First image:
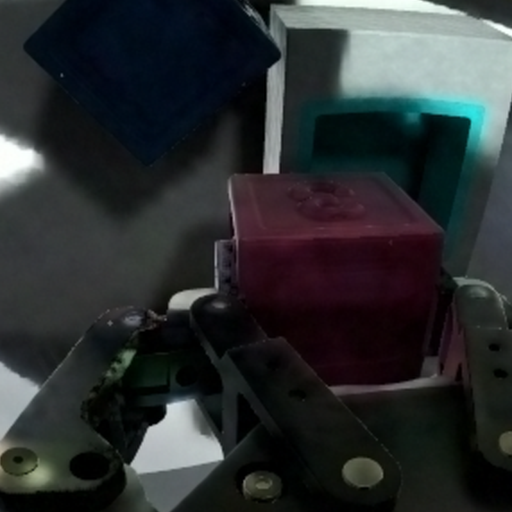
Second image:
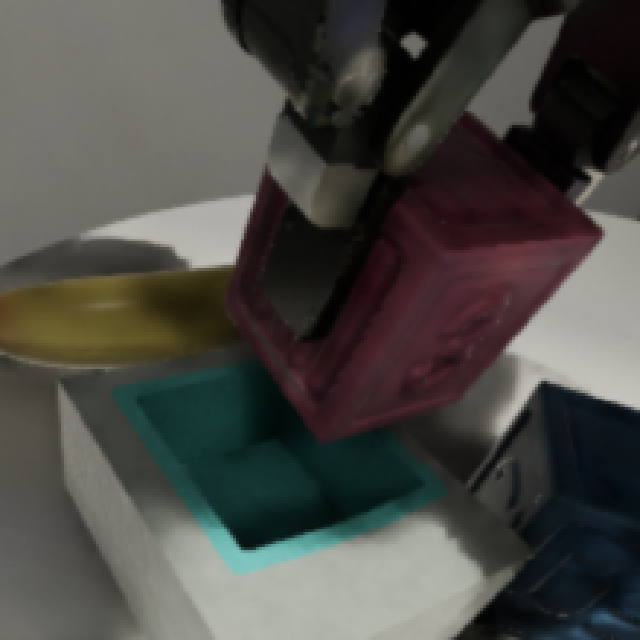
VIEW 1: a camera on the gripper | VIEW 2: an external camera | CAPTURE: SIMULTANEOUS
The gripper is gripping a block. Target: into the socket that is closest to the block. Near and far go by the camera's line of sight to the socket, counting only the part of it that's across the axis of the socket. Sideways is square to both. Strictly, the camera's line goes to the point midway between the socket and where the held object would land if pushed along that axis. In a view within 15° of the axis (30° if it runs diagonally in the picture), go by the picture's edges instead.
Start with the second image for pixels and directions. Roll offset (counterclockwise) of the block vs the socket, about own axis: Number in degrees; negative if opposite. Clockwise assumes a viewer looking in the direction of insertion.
1

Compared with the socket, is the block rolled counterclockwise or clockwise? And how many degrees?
Counterclockwise, 1°

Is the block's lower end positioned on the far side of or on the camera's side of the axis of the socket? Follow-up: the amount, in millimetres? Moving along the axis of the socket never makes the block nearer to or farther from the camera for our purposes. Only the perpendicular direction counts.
Far side, 32.8 mm

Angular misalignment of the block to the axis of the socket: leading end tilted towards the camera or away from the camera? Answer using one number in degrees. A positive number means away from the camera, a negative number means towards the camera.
7

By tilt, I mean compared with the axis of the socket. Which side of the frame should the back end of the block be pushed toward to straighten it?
Left

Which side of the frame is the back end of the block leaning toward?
Right

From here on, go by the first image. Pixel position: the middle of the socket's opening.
[386, 189]

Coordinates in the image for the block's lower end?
[305, 245]

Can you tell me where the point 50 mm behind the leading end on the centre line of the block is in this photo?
[337, 322]

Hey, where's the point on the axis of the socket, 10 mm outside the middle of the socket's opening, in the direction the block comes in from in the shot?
[395, 203]

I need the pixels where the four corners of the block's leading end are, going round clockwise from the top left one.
[228, 173], [384, 170], [370, 306], [229, 313]

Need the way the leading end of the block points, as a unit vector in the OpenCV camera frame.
[-0.01, -0.29, 0.96]

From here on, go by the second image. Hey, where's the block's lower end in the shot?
[339, 356]

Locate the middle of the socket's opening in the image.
[278, 441]

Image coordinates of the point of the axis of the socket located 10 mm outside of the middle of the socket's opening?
[288, 410]

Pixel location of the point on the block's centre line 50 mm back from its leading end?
[442, 177]

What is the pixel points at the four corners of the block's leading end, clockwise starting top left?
[218, 305], [356, 286], [456, 406], [318, 448]

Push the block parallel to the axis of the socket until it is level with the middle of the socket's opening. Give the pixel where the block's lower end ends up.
[329, 385]

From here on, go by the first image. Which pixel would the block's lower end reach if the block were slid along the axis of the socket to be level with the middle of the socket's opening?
[301, 229]

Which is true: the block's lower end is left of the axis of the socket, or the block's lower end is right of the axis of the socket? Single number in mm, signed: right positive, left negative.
-33.9
